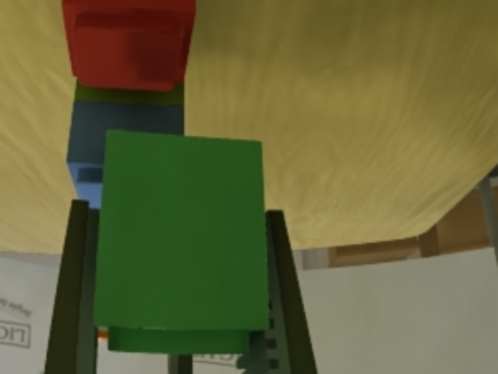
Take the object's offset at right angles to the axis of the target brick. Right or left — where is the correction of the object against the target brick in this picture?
Left
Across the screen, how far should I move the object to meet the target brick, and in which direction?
13.2 mm to the left
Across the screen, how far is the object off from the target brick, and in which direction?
13.2 mm to the right
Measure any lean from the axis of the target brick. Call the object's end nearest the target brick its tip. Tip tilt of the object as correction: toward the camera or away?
As correction, the tip should be tilted 2° away from the camera.
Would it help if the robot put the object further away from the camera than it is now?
No
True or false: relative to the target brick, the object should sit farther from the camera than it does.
False
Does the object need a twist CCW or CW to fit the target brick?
It needs a 3° twist CCW.
